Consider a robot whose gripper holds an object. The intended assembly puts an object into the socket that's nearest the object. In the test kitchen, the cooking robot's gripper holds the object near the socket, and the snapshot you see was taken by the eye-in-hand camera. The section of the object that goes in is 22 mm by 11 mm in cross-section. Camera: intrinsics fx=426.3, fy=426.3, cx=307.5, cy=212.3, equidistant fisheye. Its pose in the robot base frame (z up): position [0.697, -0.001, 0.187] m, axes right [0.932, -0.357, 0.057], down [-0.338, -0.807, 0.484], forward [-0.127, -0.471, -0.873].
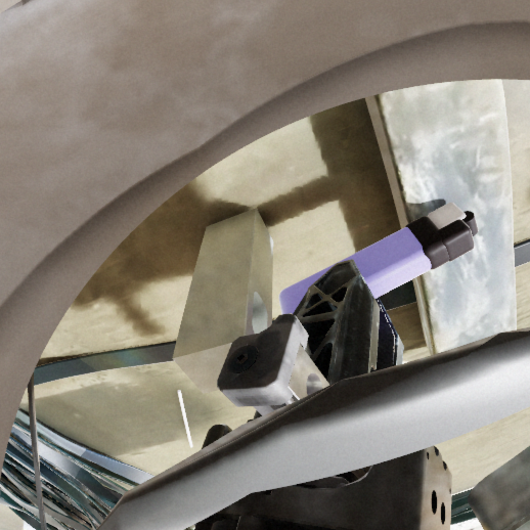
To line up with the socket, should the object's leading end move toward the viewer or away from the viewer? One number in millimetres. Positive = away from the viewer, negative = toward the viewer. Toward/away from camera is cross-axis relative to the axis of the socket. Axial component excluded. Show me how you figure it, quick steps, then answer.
Leading end at (283, 315), socket at (260, 318)
Gap along the axis ≈ 6.6 mm
Pushed straight in, it lands at (268, 319)
Its miss has a component of 7.6 px away from the viewer
Scale that way ≈ 0.77 px/mm
Offset = 7.6 / 0.77 = 9.9 mm
Answer: -9.9
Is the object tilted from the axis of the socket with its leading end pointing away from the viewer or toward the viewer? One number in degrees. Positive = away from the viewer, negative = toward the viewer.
-2
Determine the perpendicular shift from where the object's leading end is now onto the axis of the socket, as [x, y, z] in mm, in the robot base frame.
[0.0, 7.4, 6.6]
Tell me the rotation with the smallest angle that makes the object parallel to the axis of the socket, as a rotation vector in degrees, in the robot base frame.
[0, -7, -5]
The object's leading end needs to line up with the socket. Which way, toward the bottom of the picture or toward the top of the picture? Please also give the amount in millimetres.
Up, 1.4 mm
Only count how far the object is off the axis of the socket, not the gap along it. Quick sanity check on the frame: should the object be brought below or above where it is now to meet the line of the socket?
Above
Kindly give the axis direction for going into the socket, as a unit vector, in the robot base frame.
[-1.00, 0.00, 0.00]
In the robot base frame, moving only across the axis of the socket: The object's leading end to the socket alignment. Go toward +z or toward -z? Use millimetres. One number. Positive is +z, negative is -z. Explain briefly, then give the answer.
Move toward the bottom of the picture ≈ -1.4 mm, along [0.00, -0.76, 0.65]
Move away from the viewer ≈ -9.8 mm, along [0.00, -0.65, -0.76]
z: -1.4 × 0.65 + -9.8 × -0.76 = 6.5 mm
Answer: +6.5
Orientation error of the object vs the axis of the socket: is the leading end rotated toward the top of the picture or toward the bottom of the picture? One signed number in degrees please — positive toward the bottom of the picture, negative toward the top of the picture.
+8
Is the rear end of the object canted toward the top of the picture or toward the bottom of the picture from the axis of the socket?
Up
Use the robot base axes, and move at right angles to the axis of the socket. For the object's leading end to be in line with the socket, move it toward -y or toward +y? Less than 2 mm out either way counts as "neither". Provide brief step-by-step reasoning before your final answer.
Move toward the bottom of the picture ≈ -1.4 mm, along [0.00, -0.76, 0.65]
Move away from the viewer ≈ -9.8 mm, along [0.00, -0.65, -0.76]
y: -1.4 × -0.76 + -9.8 × -0.65 = 7.4 mm
Answer: +y
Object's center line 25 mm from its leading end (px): (340, 287)
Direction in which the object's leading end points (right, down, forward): [-0.89, 0.46, 0.07]
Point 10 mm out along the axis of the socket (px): (284, 311)
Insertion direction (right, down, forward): [-0.93, 0.34, 0.13]
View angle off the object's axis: 77 degrees
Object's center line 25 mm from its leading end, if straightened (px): (344, 295)
